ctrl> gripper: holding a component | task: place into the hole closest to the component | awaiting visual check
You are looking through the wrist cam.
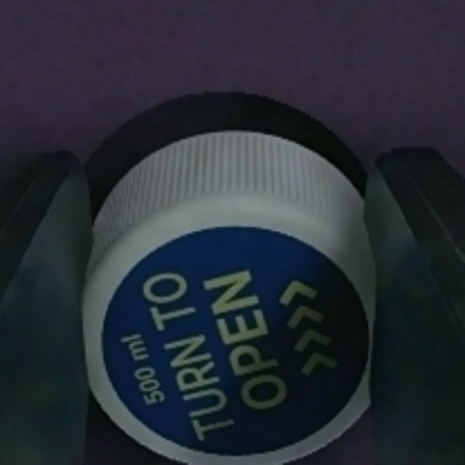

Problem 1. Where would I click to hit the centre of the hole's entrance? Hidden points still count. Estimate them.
[223, 252]
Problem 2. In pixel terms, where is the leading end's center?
[234, 268]
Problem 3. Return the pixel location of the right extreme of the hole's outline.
[385, 255]
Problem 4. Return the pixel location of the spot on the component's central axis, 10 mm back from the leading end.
[235, 315]
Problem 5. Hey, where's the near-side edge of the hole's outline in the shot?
[226, 91]
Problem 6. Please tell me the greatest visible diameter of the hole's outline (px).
324
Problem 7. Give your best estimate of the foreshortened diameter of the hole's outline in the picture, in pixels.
303
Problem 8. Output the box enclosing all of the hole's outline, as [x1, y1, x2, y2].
[61, 93, 384, 395]
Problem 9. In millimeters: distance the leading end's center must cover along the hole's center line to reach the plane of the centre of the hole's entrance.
4.1 mm
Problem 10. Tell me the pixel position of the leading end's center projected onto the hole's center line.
[223, 266]
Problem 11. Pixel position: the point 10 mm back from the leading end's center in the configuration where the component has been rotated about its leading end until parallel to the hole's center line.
[234, 305]
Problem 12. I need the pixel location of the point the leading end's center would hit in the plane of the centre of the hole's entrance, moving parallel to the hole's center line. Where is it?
[234, 254]
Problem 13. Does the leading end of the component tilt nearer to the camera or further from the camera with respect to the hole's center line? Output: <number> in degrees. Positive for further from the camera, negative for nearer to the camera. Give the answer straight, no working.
-6
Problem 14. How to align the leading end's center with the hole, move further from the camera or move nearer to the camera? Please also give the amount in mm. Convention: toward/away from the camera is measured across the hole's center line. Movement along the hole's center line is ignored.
0.2 mm nearer
